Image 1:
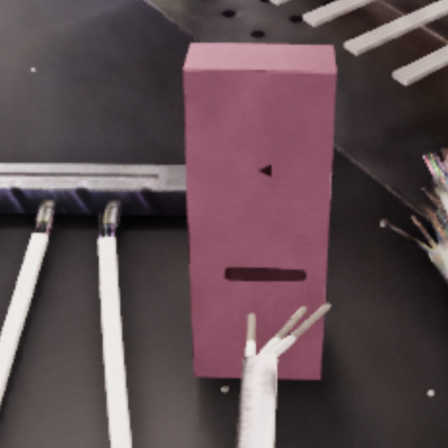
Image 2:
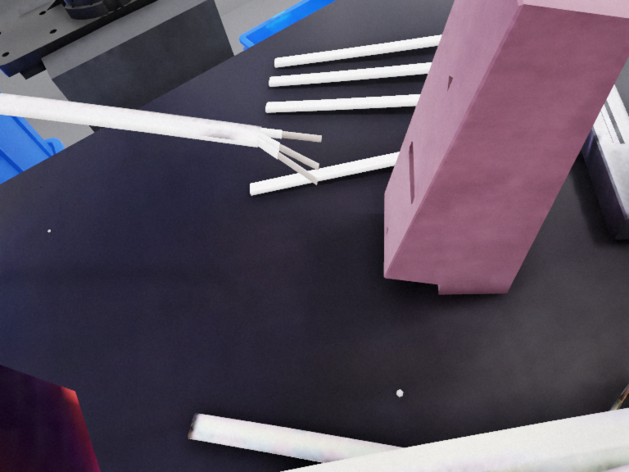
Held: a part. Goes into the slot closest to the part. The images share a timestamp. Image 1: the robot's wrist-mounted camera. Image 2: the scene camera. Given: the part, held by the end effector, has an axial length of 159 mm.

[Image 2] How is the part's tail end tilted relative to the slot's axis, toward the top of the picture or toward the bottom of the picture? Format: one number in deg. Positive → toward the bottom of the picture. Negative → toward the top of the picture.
1

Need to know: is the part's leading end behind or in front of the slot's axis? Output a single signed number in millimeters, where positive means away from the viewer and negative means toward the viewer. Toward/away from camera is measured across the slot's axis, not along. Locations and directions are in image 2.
-11.0

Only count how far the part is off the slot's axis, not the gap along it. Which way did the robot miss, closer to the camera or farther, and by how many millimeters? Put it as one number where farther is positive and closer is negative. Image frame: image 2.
-11.0 mm
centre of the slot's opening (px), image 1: (265, 274)
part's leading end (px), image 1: (289, 311)
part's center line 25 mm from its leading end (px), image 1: (290, 367)
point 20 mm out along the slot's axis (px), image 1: (264, 312)
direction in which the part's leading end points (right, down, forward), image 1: [0.00, -0.52, 0.85]
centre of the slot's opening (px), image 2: (411, 172)
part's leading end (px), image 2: (319, 159)
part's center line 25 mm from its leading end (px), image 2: (237, 149)
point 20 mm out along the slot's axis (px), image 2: (352, 164)
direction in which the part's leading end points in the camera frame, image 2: [0.99, 0.11, 0.02]
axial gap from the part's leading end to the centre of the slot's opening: 31.0 mm
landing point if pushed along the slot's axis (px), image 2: (419, 172)
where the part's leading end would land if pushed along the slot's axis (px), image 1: (289, 252)

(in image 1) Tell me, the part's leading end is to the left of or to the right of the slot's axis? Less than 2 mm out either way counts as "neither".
right

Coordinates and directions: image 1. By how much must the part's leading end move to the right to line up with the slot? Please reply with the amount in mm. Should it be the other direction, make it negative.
-7.2
